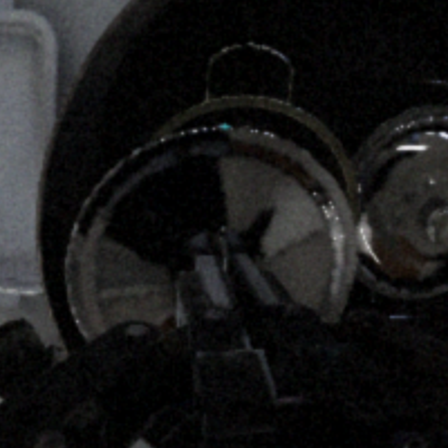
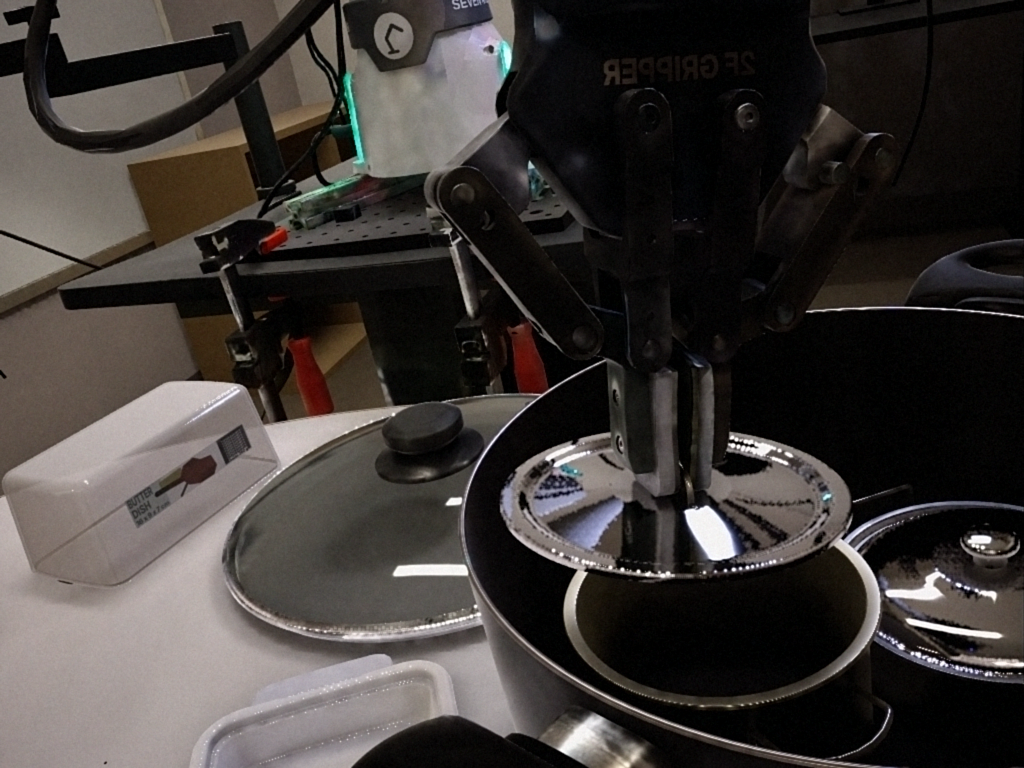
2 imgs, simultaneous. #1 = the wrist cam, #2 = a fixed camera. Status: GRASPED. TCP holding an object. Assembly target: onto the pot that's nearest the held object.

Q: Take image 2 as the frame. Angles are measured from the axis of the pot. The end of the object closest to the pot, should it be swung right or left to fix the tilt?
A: It should be swung right.

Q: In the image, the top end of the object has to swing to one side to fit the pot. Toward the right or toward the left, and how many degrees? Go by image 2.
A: Toward the left, 7°

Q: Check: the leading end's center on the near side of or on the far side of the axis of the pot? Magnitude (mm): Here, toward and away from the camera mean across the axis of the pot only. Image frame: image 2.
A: 7.7 mm to the near side

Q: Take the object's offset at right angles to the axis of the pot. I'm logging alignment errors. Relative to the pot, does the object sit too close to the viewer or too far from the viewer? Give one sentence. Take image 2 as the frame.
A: It sits too close to the viewer.

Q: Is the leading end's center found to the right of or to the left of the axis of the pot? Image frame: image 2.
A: Left

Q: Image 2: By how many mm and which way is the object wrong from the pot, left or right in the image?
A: 9.4 mm left

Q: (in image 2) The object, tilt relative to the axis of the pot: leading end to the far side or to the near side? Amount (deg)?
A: 6 degrees to the near side
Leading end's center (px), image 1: (216, 274)
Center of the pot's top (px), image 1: (242, 217)
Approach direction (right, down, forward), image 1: [0.19, -0.40, 0.90]
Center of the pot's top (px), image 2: (714, 592)
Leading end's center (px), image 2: (670, 497)
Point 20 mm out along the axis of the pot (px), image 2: (708, 539)
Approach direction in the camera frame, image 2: [0.19, 0.90, 0.39]
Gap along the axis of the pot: 41.3 mm
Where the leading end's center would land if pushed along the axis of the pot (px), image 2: (686, 610)
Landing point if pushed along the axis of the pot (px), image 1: (214, 224)

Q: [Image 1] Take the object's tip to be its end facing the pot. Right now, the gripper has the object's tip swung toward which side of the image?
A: Left
